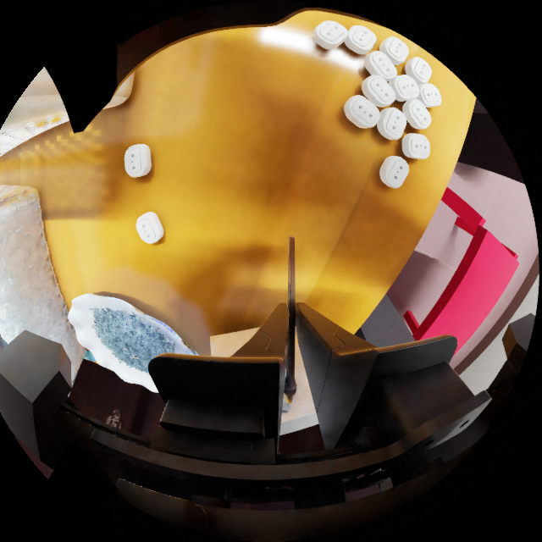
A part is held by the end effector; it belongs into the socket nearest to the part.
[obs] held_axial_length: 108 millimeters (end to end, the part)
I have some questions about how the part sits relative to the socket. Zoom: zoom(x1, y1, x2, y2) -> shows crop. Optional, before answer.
zoom(240, 350, 340, 450)
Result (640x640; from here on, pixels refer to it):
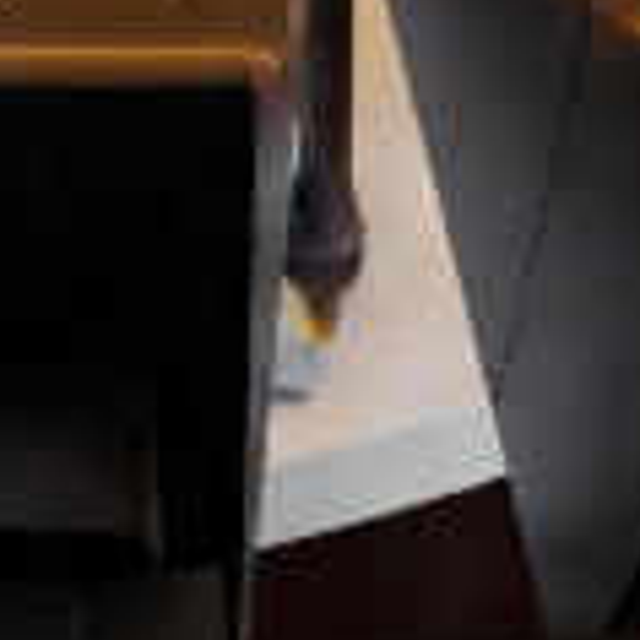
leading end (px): (318, 330)
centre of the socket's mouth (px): (284, 365)
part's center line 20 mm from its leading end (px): (323, 198)
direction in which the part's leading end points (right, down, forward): [0.02, 0.98, 0.21]
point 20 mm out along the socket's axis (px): (284, 296)
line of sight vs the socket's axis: 20 deg
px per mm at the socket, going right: 9.4
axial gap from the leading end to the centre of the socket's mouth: 2.9 mm
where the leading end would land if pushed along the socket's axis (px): (317, 340)
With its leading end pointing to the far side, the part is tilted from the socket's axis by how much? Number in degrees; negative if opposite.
-21
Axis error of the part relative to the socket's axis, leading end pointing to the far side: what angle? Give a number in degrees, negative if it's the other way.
-21
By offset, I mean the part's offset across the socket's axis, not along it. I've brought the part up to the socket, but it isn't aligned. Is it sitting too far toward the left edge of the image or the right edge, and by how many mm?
The right edge, 3.5 mm
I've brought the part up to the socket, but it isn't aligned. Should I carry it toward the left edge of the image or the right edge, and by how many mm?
The left edge, 3.5 mm
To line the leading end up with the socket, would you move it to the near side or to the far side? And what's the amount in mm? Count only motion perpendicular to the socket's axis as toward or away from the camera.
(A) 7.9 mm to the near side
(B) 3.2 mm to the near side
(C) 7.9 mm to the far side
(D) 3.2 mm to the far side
B
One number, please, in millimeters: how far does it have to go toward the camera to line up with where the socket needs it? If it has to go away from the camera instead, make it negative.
+3.2 mm
